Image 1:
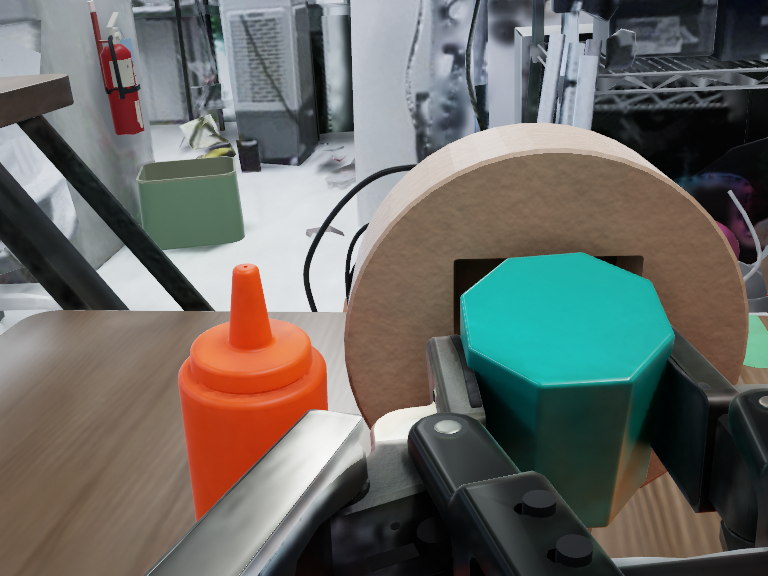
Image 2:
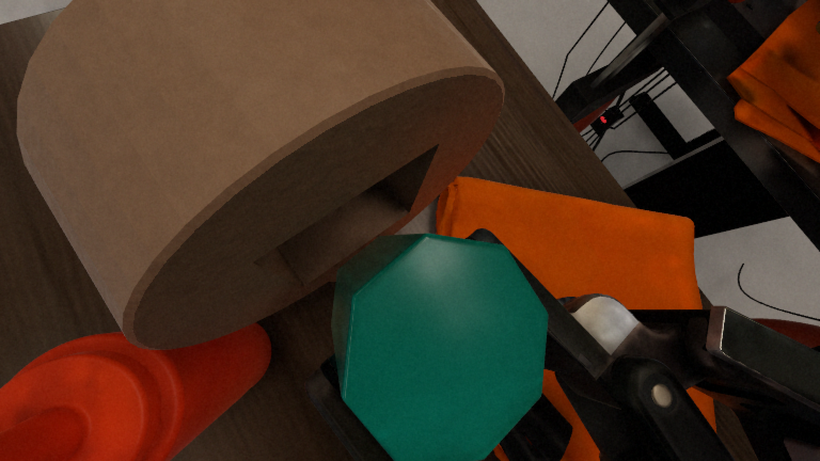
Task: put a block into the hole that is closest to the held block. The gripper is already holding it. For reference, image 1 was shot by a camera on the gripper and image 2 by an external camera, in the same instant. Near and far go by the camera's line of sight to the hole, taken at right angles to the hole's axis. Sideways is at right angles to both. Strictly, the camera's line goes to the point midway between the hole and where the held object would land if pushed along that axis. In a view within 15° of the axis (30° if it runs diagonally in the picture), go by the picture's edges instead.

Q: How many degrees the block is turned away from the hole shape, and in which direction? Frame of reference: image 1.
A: 1.8° counterclockwise
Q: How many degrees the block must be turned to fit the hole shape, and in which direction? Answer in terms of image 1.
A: 1.8° clockwise
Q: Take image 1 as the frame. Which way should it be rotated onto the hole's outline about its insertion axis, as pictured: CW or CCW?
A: CW
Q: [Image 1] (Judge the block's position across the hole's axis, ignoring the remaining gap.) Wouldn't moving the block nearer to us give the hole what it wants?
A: No
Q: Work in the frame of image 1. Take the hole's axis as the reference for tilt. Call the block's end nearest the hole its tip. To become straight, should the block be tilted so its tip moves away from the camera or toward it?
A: It should be tilted so its tip moves away from the camera.
